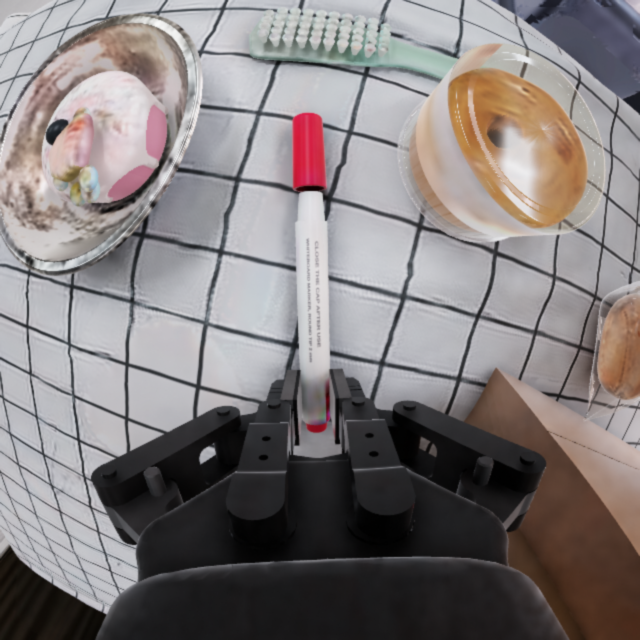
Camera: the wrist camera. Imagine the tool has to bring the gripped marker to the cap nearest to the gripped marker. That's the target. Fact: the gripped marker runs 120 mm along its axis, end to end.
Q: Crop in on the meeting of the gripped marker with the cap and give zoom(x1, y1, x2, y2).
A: zoom(250, 170, 390, 310)
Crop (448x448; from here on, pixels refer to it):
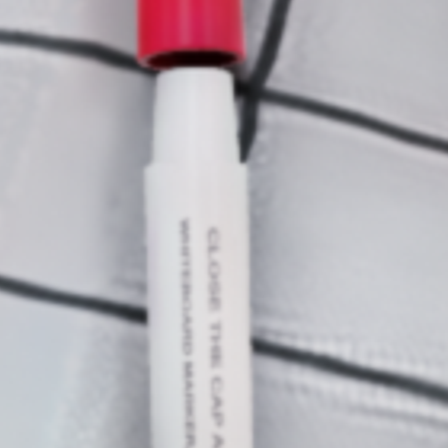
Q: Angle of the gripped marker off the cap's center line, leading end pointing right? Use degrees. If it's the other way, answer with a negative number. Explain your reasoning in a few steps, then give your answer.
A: Leading end at [194, 74]
50 mm back along its center line: [201, 409]
If it were straight, that would be at [207, 408]
The difference has a component of 5.6 px left
At about 6.72 px/mm, that's 5.6 / 6.72 = 0.8 mm
Its back end leans asin(0.8 / 50) = 1° that way, so its leading end points right
Answer: 1
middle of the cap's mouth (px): [191, 60]
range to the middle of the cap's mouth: 15.1 cm
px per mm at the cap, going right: 6.9
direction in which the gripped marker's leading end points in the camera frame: [-0.02, -0.98, -0.18]
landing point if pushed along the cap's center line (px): [193, 62]
